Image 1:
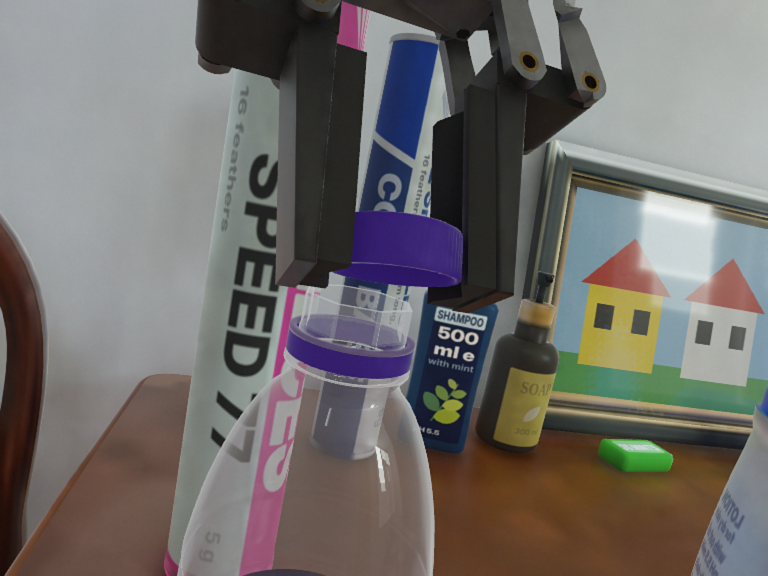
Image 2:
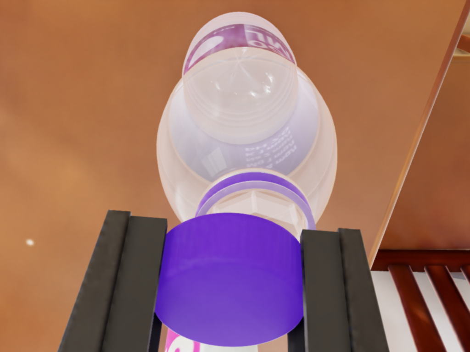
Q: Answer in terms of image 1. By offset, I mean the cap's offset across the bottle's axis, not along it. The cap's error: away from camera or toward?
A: Toward the camera.
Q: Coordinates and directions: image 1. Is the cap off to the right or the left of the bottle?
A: It's off to the right.
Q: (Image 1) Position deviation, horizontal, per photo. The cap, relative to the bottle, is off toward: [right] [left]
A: Right
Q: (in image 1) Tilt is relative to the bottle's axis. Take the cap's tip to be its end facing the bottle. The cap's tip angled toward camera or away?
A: toward
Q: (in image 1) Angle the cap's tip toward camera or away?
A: away
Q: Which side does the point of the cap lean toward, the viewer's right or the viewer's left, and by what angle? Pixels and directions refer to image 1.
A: The viewer's right, 5°
